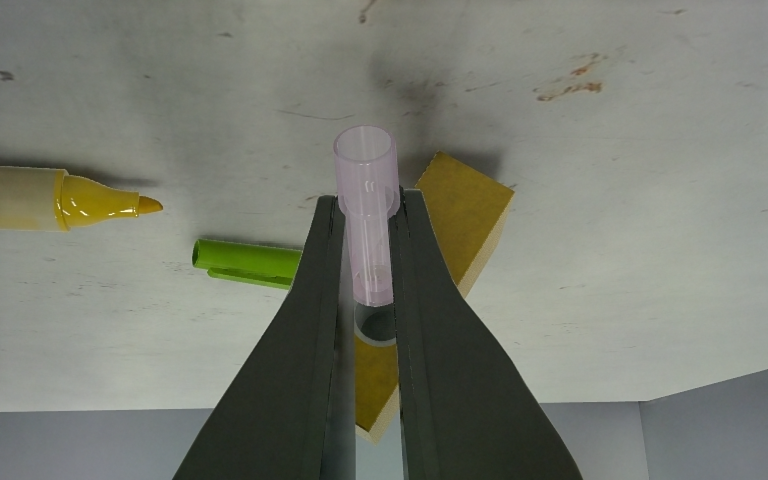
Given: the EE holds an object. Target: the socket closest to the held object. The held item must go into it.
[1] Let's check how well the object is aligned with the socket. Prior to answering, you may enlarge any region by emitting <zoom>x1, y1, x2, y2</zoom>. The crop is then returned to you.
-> <zoom>240, 160, 520, 440</zoom>
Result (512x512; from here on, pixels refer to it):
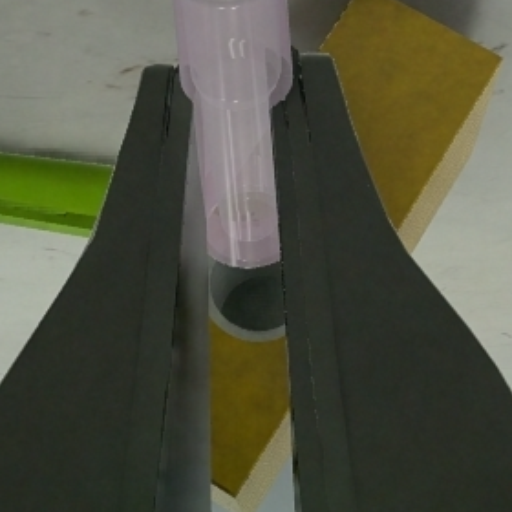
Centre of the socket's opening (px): (258, 282)
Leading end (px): (250, 226)
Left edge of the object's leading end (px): (195, 227)
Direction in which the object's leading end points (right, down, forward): [0.05, 0.69, 0.72]
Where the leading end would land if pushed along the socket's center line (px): (258, 283)
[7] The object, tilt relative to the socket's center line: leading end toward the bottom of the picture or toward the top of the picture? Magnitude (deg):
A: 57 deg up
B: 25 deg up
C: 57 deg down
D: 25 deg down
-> D
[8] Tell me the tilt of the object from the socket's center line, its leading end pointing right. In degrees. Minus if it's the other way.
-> 1
